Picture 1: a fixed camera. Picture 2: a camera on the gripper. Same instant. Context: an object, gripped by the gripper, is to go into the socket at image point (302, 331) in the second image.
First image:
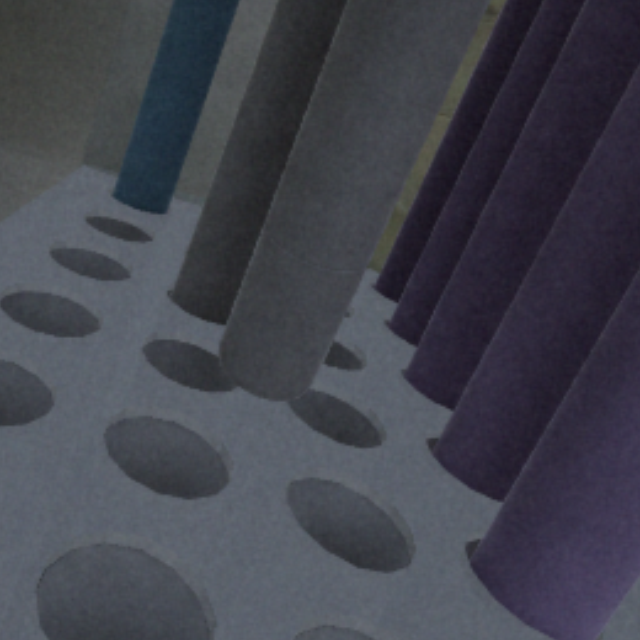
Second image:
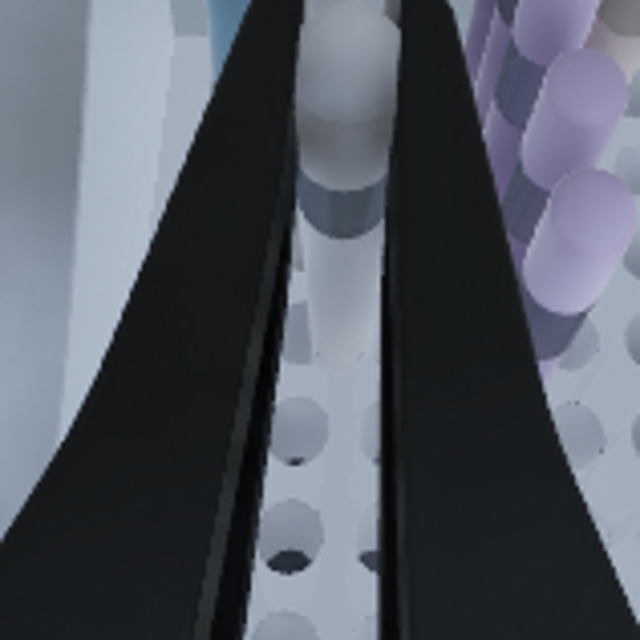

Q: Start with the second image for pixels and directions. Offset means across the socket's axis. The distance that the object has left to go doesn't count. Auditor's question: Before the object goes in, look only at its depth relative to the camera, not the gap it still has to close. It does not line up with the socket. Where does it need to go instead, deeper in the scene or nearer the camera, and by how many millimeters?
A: Deeper in the scene, 2.5 mm
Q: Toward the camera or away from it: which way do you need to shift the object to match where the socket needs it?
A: Away
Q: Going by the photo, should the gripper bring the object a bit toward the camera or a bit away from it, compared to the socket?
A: A bit away from the camera, 2.5 mm.
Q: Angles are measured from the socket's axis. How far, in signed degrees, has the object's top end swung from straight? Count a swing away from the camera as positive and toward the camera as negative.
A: -8°
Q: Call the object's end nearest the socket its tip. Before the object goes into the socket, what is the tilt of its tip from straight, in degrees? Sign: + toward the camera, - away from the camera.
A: -8°
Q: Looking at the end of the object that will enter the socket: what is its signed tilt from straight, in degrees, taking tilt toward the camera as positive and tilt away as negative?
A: -8°
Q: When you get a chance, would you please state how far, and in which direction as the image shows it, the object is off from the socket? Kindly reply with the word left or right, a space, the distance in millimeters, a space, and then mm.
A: right 5.8 mm
